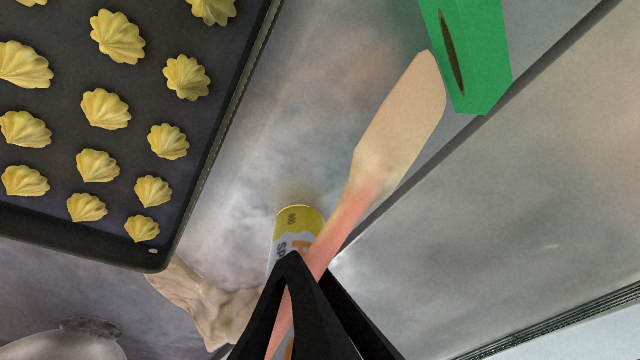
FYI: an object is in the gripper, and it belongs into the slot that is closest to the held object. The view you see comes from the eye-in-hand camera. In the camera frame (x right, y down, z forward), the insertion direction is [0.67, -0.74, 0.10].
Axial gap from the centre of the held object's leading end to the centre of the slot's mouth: 5.5 mm
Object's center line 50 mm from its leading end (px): [402, 130]
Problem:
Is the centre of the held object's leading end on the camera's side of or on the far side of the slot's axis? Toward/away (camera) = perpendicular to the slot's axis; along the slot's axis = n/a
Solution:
Far side
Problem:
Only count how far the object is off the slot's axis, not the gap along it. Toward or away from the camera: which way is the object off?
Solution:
Away from the camera
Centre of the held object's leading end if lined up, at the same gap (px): [447, 63]
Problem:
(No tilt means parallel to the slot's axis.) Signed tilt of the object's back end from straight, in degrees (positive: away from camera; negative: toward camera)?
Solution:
-7°
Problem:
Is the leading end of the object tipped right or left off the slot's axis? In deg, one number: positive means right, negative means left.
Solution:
-7
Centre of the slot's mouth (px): [452, 57]
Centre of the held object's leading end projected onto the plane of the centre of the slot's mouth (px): [444, 69]
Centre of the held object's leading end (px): [439, 74]
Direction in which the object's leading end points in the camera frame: [0.57, -0.79, 0.23]
